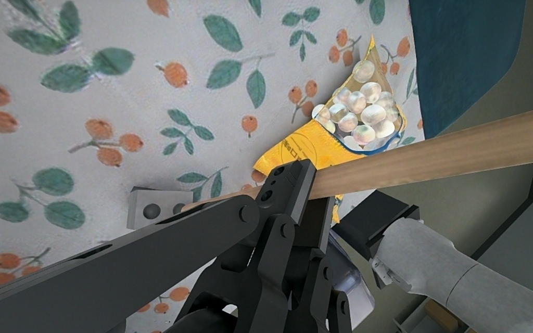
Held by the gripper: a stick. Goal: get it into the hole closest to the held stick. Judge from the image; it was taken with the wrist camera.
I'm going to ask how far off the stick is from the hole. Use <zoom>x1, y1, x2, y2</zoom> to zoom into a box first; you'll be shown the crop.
<zoom>110, 160, 210, 260</zoom>
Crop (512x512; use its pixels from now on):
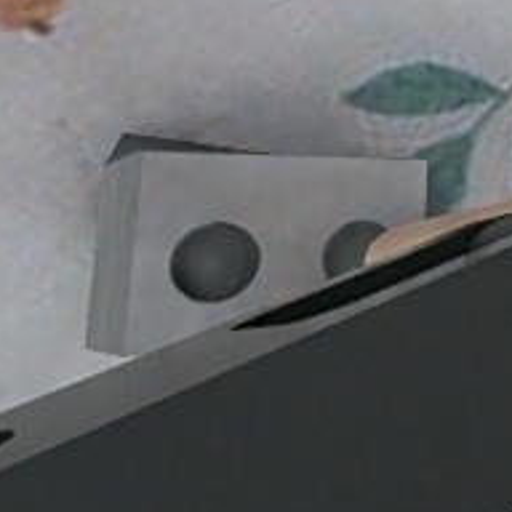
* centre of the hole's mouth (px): [360, 256]
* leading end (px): [399, 264]
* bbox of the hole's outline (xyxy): [322, 220, 397, 292]
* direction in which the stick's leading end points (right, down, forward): [-0.72, 0.25, 0.65]
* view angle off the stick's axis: 25 deg
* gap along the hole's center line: 15 mm
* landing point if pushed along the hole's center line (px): [369, 265]
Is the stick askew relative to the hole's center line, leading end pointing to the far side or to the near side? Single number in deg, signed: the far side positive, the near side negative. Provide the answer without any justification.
-2
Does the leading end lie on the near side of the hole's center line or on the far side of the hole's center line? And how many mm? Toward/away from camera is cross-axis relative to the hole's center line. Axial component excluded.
far side, 2 mm
